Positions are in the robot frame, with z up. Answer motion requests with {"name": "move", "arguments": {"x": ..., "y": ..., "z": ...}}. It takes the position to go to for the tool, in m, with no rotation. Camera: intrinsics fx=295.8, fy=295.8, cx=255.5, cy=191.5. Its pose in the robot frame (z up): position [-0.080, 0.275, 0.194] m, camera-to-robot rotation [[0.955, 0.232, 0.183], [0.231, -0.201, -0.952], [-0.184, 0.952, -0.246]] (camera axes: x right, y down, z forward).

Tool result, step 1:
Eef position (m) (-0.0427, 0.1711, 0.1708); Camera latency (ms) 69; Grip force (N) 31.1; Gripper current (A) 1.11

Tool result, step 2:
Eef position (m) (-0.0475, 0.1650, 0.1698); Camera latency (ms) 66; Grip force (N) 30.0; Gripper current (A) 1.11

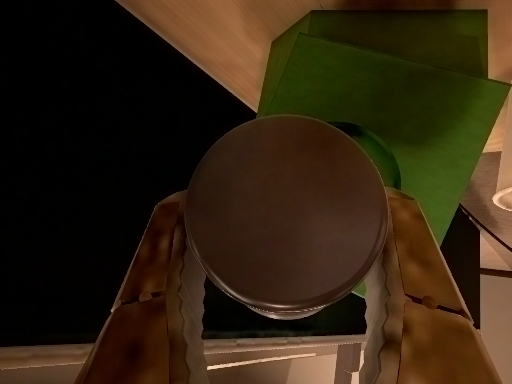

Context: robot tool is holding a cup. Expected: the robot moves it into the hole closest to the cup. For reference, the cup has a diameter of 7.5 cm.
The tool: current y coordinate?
0.1650 m
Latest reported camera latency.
66 ms
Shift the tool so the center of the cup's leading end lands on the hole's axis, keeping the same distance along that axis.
{"name": "move", "arguments": {"x": -0.0328, "y": 0.1831, "z": 0.1305}}
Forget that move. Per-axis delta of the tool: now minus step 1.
(-0.0048, -0.0061, -0.0010)
